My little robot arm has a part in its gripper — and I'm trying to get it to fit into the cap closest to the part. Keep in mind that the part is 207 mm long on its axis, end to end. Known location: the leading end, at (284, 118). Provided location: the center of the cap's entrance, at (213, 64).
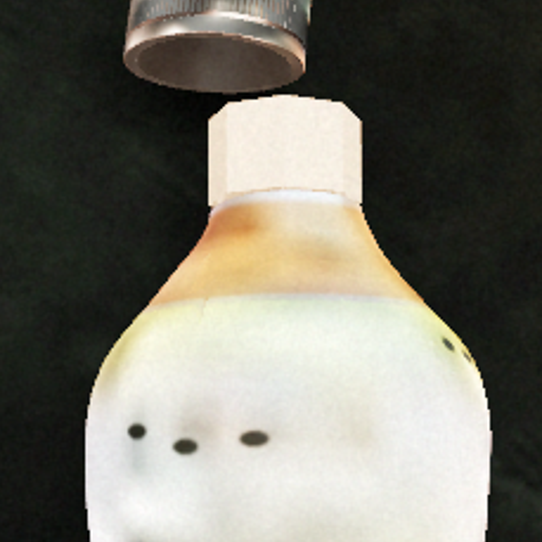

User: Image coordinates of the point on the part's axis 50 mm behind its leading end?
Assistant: (285, 404)
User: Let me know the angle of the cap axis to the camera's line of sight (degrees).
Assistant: 70 degrees
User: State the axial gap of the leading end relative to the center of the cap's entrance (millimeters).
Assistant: 10.4 mm
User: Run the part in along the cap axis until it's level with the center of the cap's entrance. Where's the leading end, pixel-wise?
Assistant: (289, 64)
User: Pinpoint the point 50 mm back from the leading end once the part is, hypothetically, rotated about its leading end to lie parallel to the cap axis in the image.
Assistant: (260, 403)
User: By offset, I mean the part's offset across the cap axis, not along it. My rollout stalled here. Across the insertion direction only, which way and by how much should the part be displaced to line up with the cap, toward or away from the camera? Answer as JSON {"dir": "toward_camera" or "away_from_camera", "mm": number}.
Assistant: {"dir": "away_from_camera", "mm": 3.1}
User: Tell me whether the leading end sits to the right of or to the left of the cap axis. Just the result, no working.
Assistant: Right
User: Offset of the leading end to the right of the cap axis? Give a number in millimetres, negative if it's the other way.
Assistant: +12.7
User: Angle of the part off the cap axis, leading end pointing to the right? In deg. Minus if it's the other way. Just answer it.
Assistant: -5
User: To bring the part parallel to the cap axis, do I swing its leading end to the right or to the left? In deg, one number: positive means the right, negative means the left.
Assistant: +5
